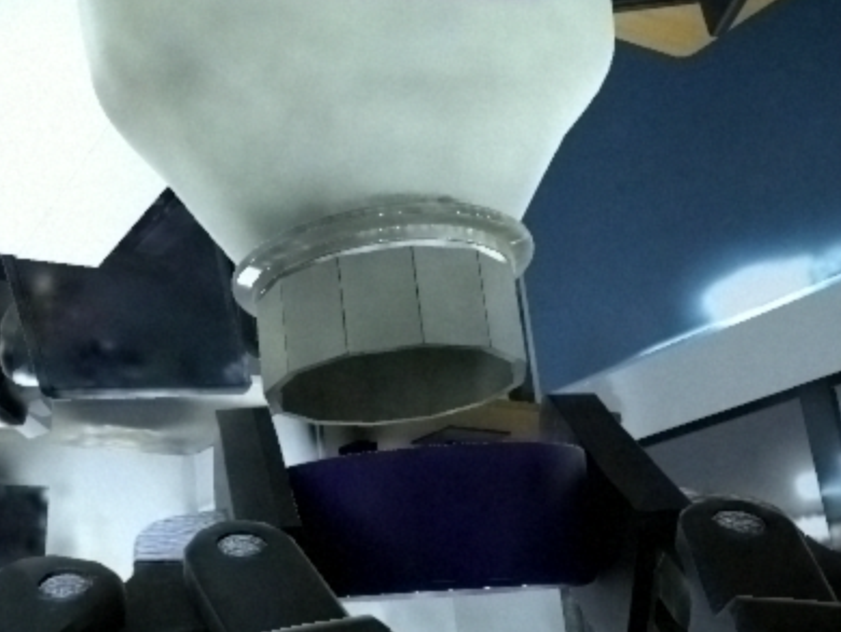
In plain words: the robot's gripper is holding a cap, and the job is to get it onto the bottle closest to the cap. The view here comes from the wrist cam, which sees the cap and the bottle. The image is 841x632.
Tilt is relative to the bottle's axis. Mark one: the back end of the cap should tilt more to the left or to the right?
right
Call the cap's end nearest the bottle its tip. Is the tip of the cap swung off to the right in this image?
Yes.
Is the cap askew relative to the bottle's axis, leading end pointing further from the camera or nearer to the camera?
Nearer
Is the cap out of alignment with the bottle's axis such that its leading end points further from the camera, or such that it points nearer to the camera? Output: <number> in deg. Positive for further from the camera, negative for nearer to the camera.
-6
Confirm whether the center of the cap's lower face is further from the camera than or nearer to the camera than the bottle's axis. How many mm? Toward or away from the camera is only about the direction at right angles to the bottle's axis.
1 mm nearer
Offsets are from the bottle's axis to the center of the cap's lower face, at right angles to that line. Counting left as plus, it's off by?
-2 mm
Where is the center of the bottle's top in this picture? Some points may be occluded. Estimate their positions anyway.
[394, 388]
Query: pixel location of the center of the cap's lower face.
[420, 464]
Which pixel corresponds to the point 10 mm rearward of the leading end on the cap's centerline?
[427, 540]
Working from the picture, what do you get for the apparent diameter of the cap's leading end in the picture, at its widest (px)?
320
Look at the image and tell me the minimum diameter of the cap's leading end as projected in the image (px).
39
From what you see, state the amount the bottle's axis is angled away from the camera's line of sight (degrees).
73
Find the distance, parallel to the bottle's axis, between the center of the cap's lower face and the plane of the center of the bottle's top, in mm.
11 mm
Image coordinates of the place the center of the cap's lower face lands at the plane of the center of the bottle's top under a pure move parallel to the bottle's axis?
[411, 385]
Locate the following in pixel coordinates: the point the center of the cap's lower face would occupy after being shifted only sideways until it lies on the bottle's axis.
[403, 466]
